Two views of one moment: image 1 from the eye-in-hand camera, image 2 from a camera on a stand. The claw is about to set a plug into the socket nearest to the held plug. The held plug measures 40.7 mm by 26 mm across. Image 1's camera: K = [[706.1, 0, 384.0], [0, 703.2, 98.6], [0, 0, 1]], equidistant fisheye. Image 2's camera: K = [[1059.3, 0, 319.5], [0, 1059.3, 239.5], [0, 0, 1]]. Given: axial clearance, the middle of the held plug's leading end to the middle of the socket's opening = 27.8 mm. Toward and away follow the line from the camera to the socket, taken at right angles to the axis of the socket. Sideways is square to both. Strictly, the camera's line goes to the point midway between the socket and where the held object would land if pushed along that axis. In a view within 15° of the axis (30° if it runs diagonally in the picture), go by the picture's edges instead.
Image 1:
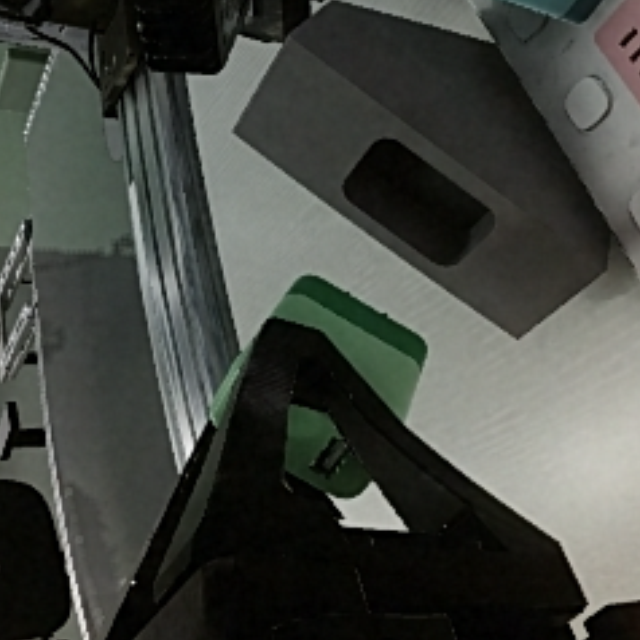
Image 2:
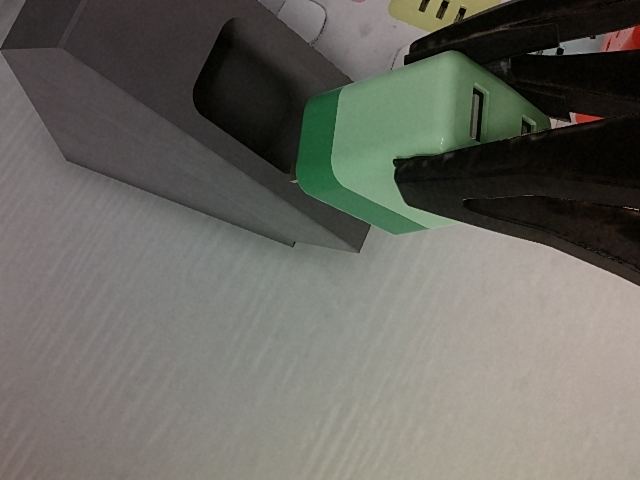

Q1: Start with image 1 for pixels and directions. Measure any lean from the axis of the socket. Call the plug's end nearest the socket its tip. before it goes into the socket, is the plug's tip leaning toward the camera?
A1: no
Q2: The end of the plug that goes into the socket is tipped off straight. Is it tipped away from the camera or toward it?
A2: away
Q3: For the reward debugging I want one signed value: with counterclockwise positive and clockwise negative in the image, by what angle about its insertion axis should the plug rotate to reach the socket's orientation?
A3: -8°
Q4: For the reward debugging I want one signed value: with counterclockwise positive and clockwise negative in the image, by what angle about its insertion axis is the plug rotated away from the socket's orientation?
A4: 8°
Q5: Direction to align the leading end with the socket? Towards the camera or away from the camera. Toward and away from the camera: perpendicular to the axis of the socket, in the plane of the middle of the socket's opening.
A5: Towards
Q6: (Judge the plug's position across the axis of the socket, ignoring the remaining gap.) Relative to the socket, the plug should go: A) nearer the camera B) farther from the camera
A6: A
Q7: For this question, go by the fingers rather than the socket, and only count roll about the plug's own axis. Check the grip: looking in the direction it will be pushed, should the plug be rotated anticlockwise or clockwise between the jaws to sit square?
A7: It should be rotated clockwise between the jaws.
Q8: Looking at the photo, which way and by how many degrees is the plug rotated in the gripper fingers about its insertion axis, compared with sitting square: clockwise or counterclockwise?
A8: counterclockwise, 2°
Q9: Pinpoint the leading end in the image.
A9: (363, 308)
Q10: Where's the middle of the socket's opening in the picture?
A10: (417, 205)
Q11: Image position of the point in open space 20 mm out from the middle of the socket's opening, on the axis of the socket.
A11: (396, 244)
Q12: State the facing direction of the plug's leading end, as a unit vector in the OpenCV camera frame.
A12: [0.22, -0.21, 0.95]
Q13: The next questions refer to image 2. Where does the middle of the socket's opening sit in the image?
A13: (265, 97)
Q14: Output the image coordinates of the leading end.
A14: (309, 180)
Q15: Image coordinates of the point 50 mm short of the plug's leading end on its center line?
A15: (462, 140)
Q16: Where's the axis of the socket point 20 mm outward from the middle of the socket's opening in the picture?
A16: (310, 99)
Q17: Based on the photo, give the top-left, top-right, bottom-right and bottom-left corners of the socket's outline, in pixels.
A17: (231, 7), (336, 92), (295, 181), (185, 103)
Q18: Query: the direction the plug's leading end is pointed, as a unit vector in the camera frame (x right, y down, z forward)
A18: [-0.70, 0.14, 0.70]
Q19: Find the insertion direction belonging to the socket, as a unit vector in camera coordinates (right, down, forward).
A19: [-0.65, -0.12, 0.75]
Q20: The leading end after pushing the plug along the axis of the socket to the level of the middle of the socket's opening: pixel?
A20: (245, 172)
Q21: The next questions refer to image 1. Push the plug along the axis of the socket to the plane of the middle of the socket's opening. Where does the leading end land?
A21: (393, 252)
